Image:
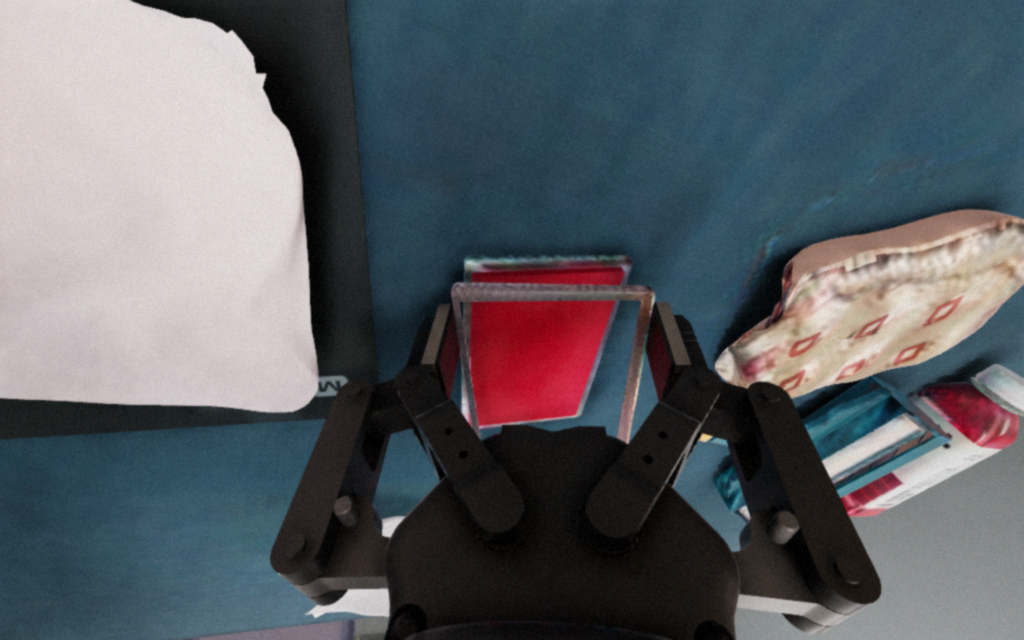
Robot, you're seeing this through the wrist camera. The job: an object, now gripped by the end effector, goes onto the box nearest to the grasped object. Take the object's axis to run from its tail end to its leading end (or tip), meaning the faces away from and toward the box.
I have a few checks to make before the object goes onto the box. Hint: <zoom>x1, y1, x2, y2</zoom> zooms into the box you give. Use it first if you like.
<zoom>350, 190, 710, 550</zoom>
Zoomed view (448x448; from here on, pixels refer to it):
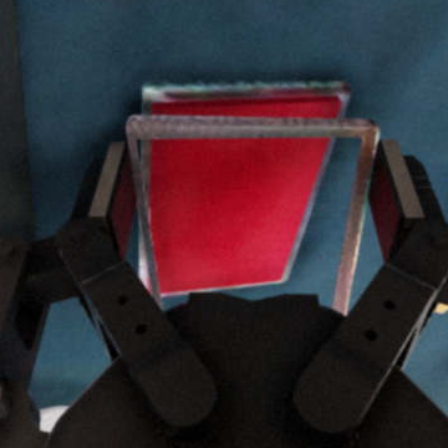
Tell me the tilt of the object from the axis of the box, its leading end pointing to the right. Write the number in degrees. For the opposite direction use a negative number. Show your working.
Leading end at x=249, y=256
10 mm back along its center line: x=250, y=276
If it were straight, that would be at x=256, y=277
The difference has a component of 5.6 px to the left
At about 2.64 px/mm, that's 5.6 / 2.64 = 2.1 mm
Its tail end leans asin(2.1 / 10) = 12° that way, so its leading end points to the right
So: 12
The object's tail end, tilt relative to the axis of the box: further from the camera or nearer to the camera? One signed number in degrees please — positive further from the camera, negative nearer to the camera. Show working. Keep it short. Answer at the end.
If it were straight, the object would be seen about 55° from end-on
It's seen about 46° from end-on
Its tail end leans 55 - 46 = 9° nearer to the camera, so its leading end points further from the camera
So: -9
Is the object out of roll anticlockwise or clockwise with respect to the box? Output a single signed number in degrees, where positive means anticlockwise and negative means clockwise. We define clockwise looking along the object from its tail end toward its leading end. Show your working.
Across its leading end, its midline runs from x=147, y=255 to x=355, y=257
Matched to the box, that would run from x=146, y=245 to x=352, y=267
So it's rolled about 8° anticlockwise
So: 8
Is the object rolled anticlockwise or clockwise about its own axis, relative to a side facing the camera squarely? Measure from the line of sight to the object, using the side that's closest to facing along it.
clockwise
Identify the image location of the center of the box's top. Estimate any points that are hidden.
x=230, y=211
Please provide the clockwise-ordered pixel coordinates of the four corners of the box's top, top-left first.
x=152, y=107, x=343, y=100, x=282, y=280, x=144, y=296
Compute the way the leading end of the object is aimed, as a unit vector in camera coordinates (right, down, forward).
[0.05, -0.58, 0.81]
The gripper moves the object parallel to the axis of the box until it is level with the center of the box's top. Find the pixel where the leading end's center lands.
x=232, y=206
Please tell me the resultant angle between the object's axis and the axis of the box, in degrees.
16 degrees
